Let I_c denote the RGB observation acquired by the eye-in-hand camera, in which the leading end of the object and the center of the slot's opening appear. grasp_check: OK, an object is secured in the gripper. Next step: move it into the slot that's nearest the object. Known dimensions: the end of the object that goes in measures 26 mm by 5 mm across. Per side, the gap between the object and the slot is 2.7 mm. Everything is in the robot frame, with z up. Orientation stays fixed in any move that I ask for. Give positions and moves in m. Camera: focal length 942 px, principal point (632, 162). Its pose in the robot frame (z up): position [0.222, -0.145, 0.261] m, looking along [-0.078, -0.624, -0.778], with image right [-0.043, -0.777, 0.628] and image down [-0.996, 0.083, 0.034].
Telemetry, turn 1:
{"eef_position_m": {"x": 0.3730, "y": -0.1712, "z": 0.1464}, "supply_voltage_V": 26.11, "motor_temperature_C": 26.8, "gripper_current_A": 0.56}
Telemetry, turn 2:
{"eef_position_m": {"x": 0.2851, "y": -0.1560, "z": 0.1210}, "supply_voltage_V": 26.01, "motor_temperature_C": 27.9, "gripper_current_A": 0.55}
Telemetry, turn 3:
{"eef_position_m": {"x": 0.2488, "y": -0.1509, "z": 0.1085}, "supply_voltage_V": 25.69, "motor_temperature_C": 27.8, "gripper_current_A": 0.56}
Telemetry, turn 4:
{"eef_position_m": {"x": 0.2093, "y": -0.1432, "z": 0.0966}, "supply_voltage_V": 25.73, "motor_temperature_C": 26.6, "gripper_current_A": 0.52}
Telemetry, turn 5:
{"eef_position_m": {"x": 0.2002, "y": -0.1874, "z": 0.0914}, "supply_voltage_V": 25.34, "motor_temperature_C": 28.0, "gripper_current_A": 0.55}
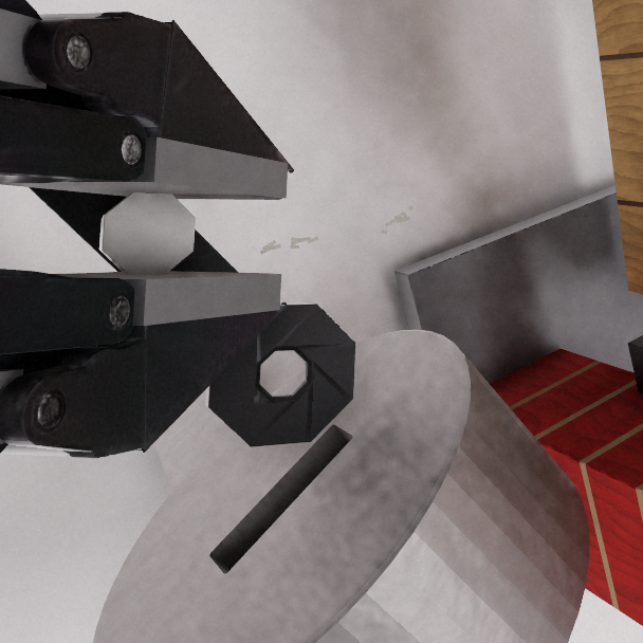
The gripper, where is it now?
{"x": 0.2002, "y": -0.1874, "z": 0.0914}

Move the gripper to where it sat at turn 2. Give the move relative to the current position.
{"x": 0.0849, "y": 0.0314, "z": 0.0296}
